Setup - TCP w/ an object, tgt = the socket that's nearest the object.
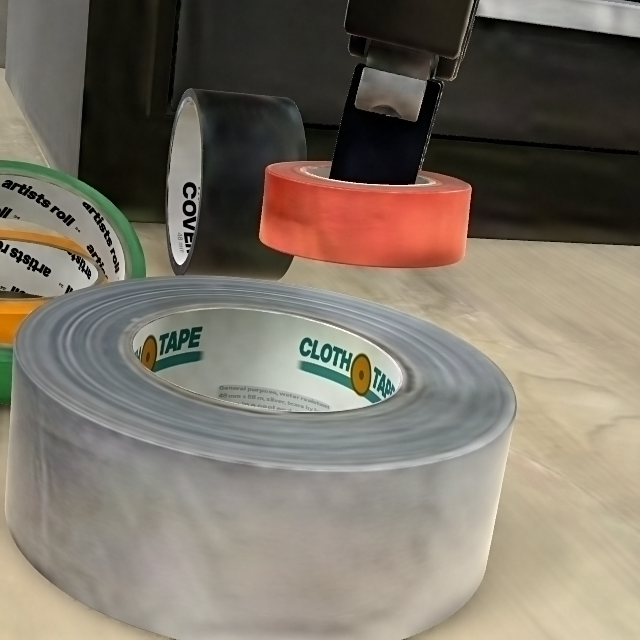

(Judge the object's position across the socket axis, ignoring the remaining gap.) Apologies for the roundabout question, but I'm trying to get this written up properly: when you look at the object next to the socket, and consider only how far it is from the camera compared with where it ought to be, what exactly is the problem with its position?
It's too close to the camera
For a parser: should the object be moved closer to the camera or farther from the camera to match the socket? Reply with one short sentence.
It should be moved farther from the camera.
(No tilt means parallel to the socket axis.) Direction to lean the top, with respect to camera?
Toward the camera.
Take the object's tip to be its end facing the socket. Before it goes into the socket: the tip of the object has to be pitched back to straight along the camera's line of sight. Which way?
Away from the lens
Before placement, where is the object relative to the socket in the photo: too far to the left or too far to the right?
It's too far to the right.
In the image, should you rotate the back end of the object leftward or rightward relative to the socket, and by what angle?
Rightward, 3°
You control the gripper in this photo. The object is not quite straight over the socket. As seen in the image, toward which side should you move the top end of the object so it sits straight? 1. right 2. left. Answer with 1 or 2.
1
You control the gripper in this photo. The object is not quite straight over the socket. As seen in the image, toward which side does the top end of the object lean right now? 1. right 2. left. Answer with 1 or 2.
2
